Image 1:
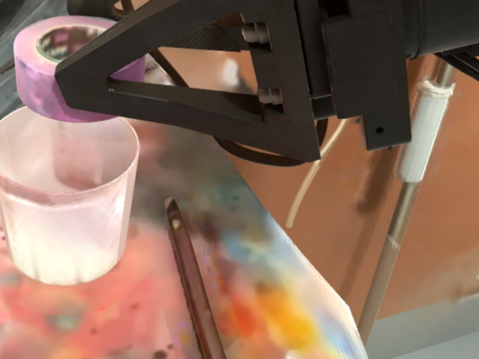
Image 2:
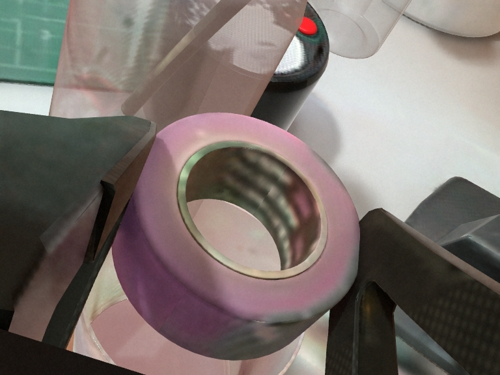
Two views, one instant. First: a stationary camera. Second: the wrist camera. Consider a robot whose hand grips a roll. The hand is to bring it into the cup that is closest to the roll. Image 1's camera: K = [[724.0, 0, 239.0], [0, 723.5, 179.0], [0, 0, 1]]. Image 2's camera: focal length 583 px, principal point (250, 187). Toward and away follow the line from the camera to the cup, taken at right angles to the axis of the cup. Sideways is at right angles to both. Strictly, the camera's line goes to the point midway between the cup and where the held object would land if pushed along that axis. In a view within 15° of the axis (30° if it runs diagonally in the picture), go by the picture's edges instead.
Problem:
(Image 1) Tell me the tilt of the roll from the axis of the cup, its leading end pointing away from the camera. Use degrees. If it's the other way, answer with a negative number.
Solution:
-3.1

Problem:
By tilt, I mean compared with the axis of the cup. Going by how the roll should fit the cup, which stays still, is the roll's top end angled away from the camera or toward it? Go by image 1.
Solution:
The top end is angled 3.1 degrees away from the camera.

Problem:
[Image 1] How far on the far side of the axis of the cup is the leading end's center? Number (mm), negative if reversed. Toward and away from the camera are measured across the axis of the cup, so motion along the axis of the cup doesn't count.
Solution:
-2
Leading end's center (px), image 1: (81, 88)
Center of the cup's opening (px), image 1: (64, 143)
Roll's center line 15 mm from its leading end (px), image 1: (80, 49)
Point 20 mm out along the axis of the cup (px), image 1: (63, 99)
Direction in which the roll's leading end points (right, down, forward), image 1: [-0.11, 0.78, 0.62]
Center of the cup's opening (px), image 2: (200, 287)
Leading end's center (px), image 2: (221, 253)
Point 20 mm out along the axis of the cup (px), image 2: (225, 245)
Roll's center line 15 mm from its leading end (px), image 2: (251, 211)
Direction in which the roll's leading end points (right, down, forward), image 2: [-0.38, 0.57, 0.73]
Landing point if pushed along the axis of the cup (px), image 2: (187, 309)
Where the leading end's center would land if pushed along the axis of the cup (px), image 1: (82, 147)
